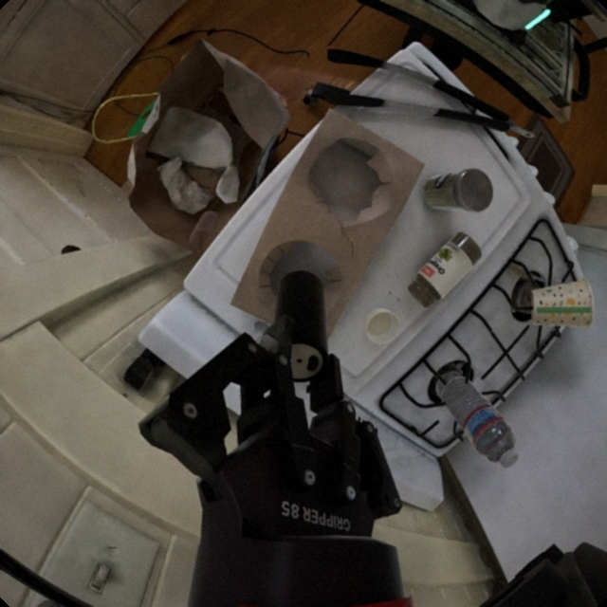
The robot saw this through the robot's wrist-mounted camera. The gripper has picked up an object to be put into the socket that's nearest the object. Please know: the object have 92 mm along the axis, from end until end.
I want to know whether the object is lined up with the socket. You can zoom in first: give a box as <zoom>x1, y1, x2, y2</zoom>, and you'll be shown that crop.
<zoom>180, 190, 410, 420</zoom>
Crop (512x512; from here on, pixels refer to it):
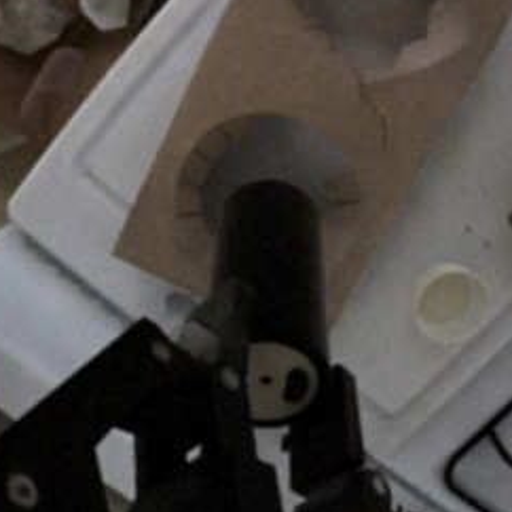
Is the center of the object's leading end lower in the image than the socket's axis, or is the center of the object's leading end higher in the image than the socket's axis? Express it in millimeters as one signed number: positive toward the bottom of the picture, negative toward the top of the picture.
1.1
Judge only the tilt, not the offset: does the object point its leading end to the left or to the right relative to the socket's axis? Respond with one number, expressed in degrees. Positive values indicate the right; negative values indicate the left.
2
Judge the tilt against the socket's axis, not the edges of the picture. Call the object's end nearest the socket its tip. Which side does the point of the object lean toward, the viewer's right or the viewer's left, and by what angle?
The viewer's right, 2°
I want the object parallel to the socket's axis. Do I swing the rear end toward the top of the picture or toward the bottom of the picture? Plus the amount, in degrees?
Up, 13 deg
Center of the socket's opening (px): (269, 206)
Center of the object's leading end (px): (269, 224)
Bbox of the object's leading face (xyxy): [218, 178, 321, 268]
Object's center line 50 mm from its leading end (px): (267, 298)
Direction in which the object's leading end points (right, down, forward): [0.01, -0.52, 0.86]
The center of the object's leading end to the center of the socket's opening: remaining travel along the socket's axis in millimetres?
Hard to tell from nearly end-on: roughly 12 to 41 mm. A look from the side would help.
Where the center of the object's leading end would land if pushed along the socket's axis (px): (269, 208)
